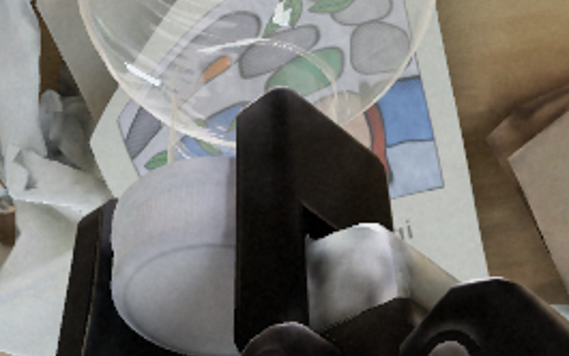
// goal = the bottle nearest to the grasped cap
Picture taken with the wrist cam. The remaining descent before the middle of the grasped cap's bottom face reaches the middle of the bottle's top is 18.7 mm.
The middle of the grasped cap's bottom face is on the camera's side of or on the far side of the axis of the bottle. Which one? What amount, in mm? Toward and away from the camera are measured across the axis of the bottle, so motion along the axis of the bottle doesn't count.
2.7 mm to the far side
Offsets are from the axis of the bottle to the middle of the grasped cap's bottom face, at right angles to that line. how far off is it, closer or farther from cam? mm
farther, 2.7 mm
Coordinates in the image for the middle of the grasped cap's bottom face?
[218, 228]
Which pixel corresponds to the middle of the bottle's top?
[252, 118]
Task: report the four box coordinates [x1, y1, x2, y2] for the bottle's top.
[158, 45, 348, 182]
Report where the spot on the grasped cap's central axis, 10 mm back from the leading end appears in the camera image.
[217, 290]
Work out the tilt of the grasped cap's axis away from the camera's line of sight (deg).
51
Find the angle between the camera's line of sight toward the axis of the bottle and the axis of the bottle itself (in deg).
44
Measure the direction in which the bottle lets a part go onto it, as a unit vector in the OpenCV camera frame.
[0.10, -0.65, 0.75]
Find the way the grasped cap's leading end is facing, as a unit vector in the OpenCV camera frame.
[0.08, -0.66, 0.75]
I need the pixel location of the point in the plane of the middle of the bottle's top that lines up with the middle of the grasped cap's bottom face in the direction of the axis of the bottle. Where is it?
[222, 130]
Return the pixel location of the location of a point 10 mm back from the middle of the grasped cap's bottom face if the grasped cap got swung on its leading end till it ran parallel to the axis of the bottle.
[216, 289]
